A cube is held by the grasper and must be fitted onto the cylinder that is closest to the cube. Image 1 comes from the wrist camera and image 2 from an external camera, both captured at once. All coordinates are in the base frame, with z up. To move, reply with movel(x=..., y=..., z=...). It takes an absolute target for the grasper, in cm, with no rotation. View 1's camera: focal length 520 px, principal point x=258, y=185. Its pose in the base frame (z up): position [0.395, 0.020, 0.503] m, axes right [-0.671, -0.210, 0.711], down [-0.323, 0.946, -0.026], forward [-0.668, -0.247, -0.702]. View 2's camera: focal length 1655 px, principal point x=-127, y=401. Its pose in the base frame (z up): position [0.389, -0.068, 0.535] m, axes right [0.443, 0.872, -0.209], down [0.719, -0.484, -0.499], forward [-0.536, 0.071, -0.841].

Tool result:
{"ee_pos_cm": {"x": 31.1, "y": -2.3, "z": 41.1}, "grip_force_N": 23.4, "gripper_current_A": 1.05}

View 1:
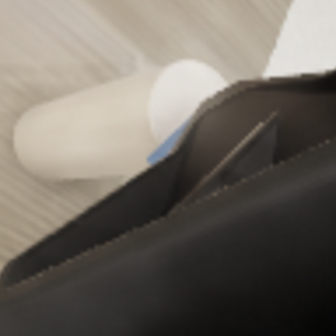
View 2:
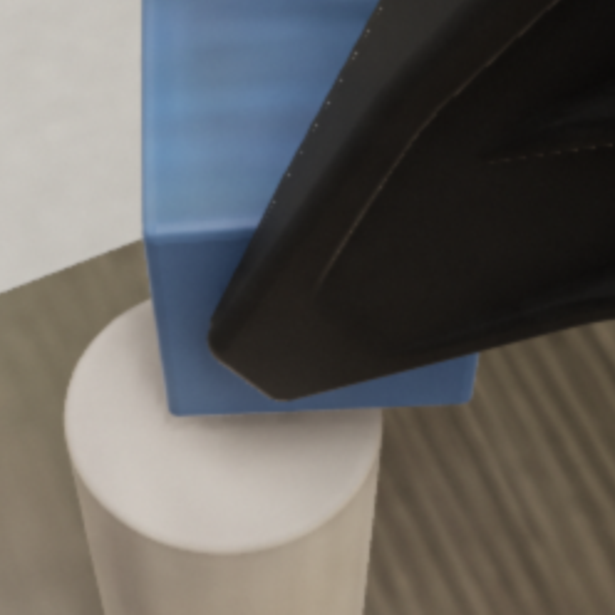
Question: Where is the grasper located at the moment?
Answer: {"x": 31.1, "y": -2.3, "z": 41.1}

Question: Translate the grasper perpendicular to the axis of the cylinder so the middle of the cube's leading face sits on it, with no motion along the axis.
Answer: movel(x=31.7, y=-3.7, z=41.1)

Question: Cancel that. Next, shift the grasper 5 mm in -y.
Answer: movel(x=31.1, y=-2.8, z=41.1)
